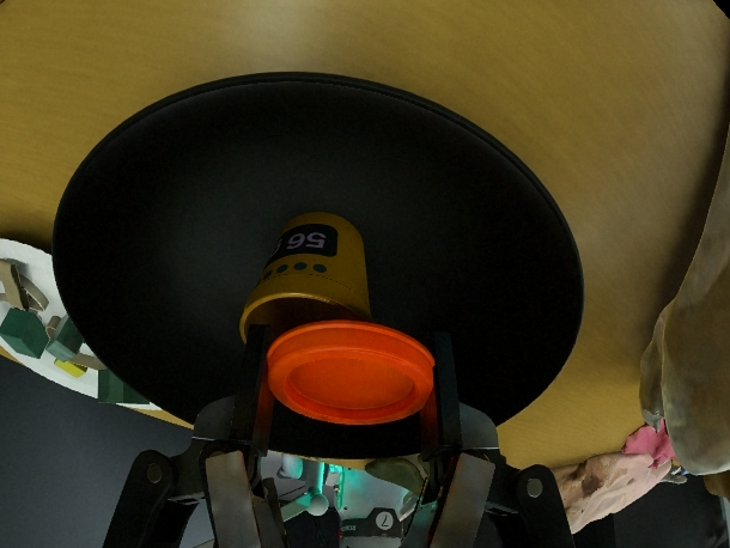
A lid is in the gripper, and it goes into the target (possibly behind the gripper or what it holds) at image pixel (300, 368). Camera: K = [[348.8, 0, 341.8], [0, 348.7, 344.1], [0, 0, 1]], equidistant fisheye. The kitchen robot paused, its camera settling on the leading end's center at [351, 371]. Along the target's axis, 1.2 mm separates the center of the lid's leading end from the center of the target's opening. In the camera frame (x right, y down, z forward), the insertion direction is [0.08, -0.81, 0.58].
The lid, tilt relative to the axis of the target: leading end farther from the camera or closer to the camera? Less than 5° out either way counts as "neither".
neither
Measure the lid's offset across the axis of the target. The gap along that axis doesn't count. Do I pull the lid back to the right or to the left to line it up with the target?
left
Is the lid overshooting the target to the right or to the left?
right
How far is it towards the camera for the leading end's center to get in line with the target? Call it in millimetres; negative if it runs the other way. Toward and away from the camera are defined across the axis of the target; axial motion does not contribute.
-4
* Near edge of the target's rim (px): [310, 76]
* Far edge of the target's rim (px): [300, 448]
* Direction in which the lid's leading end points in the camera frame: [0.07, -0.81, 0.58]
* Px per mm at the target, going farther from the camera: 1.6
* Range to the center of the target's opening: 11.2 cm
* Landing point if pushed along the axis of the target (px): [351, 367]
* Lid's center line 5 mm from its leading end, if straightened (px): [350, 385]
